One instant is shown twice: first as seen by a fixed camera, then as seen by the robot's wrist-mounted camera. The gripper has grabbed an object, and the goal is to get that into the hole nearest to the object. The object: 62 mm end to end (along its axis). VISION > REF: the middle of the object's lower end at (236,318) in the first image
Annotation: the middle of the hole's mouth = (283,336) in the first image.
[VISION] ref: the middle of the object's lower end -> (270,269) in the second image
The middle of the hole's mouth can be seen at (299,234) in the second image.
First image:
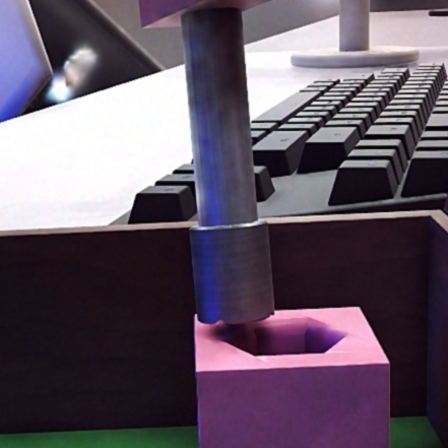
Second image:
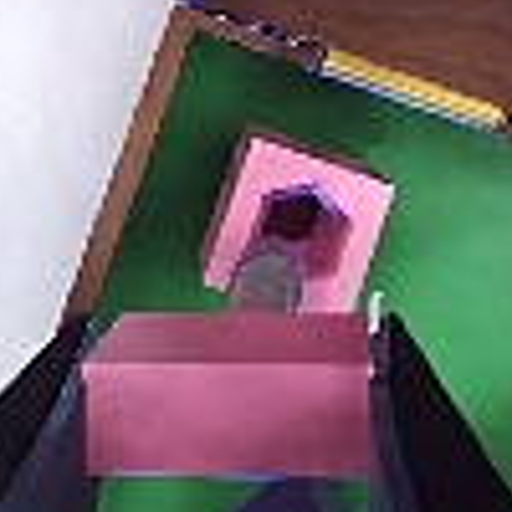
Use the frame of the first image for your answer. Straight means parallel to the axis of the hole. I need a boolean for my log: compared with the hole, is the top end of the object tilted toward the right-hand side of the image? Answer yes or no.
no

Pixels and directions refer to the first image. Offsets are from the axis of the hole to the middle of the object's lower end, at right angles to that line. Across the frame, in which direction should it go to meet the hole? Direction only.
right

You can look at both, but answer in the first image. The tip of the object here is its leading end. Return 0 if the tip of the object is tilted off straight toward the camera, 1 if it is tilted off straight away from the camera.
0

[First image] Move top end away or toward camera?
toward

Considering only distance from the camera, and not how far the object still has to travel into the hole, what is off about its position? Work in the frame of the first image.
It is too far from the camera

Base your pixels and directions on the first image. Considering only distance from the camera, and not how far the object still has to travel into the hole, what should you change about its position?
Move it closer to the camera
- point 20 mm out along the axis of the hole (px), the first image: (280,200)
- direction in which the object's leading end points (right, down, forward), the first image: [0.09, 0.99, 0.14]
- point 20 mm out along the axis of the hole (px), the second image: (315,264)
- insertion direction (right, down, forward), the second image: [-0.10, 0.02, 0.99]
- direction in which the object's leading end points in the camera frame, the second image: [0.05, 0.03, 1.00]
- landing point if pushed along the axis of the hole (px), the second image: (269,266)
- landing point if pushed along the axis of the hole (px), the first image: (236,331)

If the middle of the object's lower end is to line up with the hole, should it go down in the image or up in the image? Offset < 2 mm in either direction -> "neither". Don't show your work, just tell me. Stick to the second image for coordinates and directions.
up

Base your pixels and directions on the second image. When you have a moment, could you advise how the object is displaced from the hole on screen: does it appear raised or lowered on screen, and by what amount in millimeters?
Lowered, 5.3 mm

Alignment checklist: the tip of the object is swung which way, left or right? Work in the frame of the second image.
right

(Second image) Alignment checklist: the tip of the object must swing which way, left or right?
left
